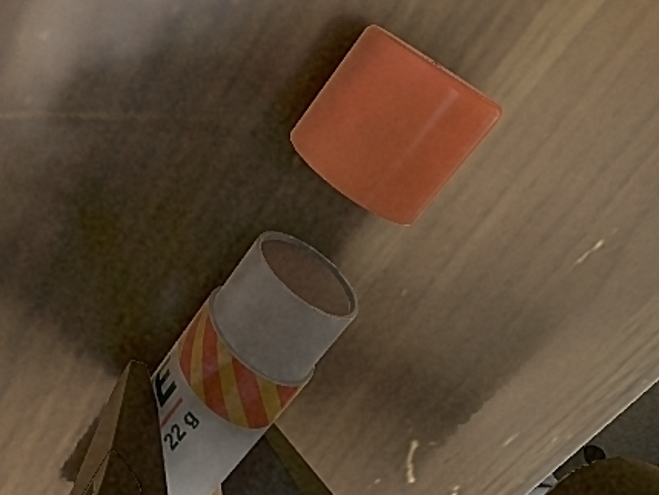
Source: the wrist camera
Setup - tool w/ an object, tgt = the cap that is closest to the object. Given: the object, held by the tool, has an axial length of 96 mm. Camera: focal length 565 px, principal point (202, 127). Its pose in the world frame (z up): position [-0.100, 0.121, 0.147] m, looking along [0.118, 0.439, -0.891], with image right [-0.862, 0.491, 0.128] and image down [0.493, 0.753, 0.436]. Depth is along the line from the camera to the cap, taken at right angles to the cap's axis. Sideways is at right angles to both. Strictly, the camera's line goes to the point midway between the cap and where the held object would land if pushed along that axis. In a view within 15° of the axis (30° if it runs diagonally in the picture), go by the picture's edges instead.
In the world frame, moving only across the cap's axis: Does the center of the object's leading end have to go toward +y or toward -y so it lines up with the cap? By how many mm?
-y, 6.0 mm
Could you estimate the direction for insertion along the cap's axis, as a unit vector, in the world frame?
[-0.87, -0.49, 0.00]
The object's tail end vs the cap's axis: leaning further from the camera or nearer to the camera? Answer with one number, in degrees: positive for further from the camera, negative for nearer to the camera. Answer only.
0
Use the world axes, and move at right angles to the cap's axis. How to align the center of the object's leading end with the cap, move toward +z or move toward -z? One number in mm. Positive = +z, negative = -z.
1.1
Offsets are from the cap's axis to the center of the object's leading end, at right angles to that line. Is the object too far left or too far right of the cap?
right
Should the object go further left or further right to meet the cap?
left
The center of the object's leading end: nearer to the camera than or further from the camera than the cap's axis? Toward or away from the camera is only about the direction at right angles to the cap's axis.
further
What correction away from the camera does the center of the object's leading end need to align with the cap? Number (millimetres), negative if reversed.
-5.0
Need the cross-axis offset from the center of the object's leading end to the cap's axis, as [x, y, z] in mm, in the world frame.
[3.4, -6.0, 1.1]
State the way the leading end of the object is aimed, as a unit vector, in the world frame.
[-0.87, -0.50, 0.00]
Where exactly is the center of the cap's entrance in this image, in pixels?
(351, 175)
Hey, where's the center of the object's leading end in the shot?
(308, 272)
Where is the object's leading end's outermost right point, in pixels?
(358, 312)
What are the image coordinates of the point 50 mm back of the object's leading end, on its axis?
(188, 425)
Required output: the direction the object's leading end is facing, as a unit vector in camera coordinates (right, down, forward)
[0.50, -0.80, -0.32]
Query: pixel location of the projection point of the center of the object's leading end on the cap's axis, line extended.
(282, 264)
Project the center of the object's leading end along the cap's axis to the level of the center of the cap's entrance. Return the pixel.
(376, 186)
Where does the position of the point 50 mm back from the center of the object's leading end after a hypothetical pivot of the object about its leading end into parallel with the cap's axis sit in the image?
(186, 425)
